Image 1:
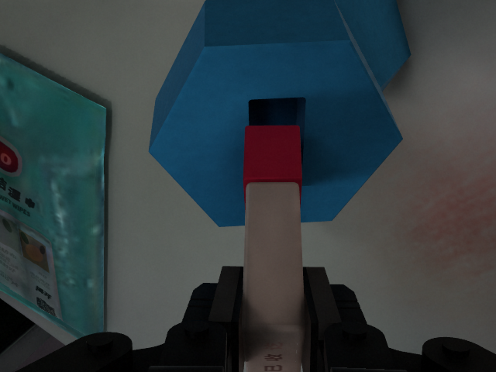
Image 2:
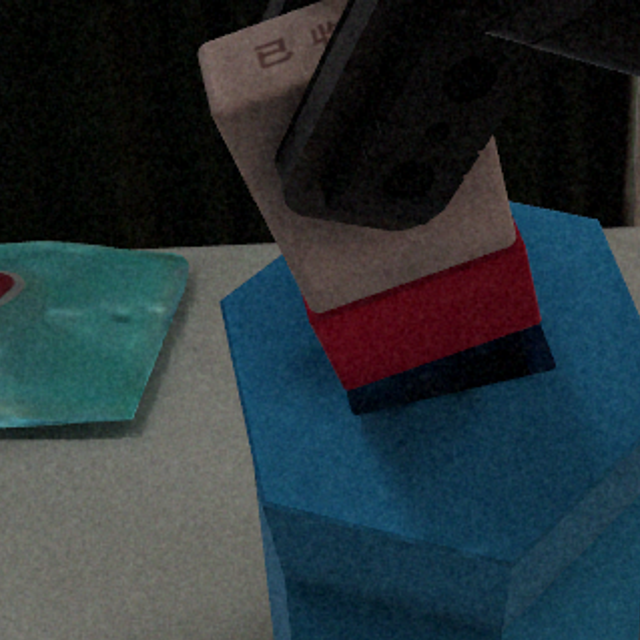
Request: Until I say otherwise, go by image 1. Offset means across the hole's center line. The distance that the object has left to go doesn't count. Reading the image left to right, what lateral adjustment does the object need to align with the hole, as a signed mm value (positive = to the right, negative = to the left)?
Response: +2.2 mm
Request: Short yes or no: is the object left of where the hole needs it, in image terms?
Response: Yes
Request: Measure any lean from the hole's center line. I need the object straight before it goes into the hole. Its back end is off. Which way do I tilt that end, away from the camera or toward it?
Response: Toward the camera.
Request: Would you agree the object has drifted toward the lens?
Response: No
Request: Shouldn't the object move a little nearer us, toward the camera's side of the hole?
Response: Yes
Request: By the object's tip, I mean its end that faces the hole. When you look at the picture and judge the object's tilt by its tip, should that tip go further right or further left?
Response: The tip should go further left.
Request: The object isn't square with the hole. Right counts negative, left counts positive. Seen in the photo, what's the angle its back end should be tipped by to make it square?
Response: -5.7°
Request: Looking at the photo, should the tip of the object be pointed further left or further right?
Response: It should be pointed further left.
